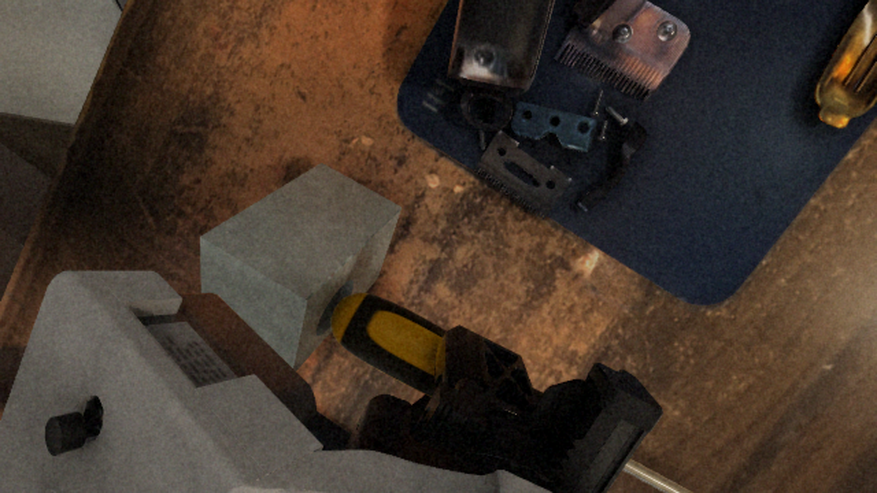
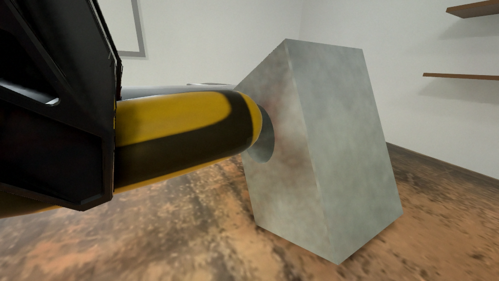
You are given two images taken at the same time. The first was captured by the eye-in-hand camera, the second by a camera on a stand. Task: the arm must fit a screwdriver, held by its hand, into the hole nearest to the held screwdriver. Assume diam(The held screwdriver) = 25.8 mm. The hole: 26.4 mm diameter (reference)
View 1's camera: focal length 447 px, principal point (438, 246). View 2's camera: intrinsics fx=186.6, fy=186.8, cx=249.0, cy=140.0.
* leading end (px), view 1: (335, 307)
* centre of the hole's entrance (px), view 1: (335, 307)
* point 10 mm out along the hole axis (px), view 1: (356, 319)
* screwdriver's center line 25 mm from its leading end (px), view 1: (390, 338)
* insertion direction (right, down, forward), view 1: [-0.87, -0.48, 0.12]
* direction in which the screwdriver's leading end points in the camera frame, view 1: [-0.88, -0.47, 0.03]
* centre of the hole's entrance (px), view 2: (255, 134)
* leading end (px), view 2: (257, 116)
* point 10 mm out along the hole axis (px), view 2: (235, 137)
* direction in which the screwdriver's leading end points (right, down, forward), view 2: [0.85, -0.24, 0.46]
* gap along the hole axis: 2.3 mm
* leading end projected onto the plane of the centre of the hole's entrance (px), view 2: (262, 116)
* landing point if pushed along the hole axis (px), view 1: (330, 305)

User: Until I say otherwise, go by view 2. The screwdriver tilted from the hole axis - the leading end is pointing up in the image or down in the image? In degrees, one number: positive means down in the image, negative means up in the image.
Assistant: -5

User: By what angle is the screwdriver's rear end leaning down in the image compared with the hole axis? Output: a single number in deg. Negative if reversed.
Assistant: 5

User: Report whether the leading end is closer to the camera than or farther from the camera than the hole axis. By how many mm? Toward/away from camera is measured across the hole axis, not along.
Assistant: 6.7 mm closer

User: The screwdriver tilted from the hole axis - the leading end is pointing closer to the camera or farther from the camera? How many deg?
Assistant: 1° closer
